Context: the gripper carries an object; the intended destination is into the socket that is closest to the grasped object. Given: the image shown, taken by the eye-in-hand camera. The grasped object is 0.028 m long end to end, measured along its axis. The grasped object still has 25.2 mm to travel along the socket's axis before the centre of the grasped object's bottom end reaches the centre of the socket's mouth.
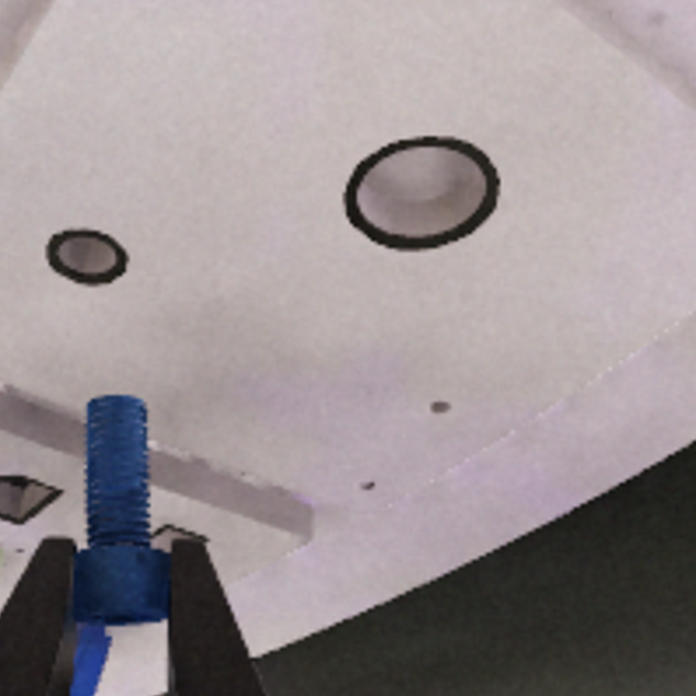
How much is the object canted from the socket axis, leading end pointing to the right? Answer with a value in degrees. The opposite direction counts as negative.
-8.8
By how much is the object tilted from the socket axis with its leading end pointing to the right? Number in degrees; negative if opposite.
-8.8
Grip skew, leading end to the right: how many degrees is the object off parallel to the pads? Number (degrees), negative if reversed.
-3.2
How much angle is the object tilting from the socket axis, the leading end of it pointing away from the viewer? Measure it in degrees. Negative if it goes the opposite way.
-10.4
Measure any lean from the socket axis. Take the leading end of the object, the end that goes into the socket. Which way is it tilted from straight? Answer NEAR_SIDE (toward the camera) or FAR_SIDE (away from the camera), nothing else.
NEAR_SIDE
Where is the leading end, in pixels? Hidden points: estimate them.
(116, 406)
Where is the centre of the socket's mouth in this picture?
(87, 257)
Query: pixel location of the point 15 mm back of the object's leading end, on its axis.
(119, 516)
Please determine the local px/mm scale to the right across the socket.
6.8
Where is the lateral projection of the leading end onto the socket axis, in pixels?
(61, 401)
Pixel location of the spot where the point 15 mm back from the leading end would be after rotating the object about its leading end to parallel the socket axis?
(102, 507)
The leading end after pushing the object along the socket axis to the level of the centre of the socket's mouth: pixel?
(136, 261)
